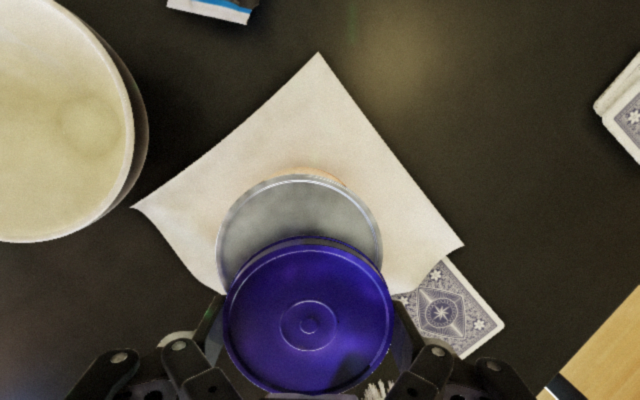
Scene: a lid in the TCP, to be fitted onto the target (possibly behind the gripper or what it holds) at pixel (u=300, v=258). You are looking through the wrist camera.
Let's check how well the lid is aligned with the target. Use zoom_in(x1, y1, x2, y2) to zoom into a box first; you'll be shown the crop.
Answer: zoom_in(100, 60, 440, 400)
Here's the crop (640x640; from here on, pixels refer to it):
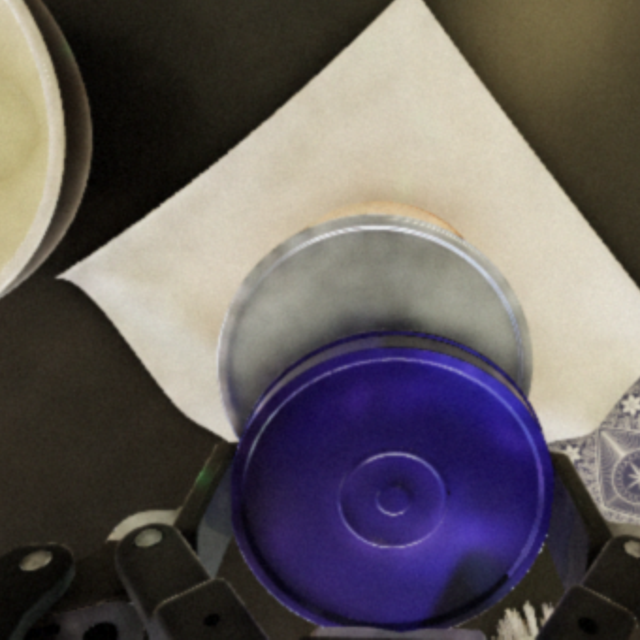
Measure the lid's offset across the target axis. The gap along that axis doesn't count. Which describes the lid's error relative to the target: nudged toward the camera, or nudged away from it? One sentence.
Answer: It's nudged away from the camera.
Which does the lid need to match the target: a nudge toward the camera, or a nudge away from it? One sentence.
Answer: It needs a nudge toward the camera.
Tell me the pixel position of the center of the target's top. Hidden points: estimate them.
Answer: (376, 372)
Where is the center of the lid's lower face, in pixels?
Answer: (393, 476)
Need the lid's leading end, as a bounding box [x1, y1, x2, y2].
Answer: [236, 328, 546, 608]
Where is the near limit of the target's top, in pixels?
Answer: (376, 213)
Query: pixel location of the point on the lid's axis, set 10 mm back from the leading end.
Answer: (393, 497)
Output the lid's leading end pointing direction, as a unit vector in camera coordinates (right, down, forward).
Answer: [-0.04, -0.20, 0.98]
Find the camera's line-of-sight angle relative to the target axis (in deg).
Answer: 22°
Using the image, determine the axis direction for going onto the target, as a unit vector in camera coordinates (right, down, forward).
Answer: [-0.05, -0.20, 0.98]
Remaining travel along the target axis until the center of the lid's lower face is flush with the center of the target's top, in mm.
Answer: 1 mm
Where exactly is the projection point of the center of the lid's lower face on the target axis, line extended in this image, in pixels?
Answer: (376, 374)
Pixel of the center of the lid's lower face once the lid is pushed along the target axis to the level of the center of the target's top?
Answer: (393, 474)
